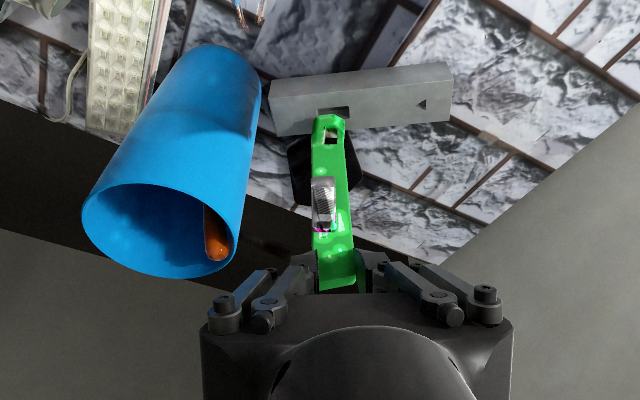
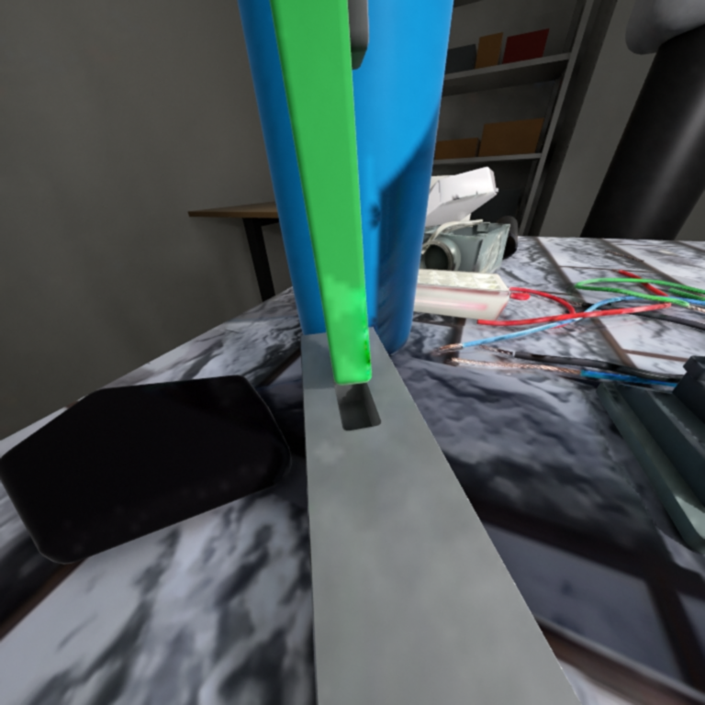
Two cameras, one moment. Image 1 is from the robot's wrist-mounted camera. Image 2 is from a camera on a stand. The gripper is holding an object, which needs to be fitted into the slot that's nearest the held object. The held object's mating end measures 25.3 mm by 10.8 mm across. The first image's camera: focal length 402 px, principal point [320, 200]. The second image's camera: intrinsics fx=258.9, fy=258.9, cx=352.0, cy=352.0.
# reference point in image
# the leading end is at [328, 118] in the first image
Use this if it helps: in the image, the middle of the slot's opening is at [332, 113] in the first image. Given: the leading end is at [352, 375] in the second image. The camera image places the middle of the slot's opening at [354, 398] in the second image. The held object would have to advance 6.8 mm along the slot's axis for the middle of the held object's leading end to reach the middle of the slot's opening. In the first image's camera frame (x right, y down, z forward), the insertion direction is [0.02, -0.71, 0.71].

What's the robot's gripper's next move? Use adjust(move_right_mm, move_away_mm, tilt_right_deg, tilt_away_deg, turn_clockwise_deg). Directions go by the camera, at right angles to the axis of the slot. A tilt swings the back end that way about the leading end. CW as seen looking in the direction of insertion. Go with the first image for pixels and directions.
adjust(3.8, -0.1, 0, -3, -6)
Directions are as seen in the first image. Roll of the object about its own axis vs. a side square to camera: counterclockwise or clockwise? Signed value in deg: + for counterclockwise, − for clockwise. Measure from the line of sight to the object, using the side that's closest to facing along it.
-0.7
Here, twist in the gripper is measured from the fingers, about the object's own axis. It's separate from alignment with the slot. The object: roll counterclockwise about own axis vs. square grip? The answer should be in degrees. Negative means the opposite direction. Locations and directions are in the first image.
0.3
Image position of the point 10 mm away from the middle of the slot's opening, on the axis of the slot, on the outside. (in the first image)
[333, 120]
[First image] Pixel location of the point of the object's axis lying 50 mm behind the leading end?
[328, 161]
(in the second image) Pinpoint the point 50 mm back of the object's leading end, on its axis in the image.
[332, 207]
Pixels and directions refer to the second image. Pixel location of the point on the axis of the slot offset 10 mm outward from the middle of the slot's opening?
[353, 374]
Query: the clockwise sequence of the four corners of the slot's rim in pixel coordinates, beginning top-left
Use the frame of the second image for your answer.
[332, 376], [363, 372], [382, 424], [343, 431]
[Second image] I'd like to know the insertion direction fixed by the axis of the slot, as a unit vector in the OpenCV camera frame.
[0.03, 0.83, 0.55]
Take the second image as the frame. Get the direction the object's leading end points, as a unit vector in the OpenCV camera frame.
[0.09, 0.82, 0.56]
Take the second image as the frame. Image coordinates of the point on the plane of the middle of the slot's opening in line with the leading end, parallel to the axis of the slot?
[353, 390]
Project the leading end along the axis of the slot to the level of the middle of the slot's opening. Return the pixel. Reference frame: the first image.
[328, 114]
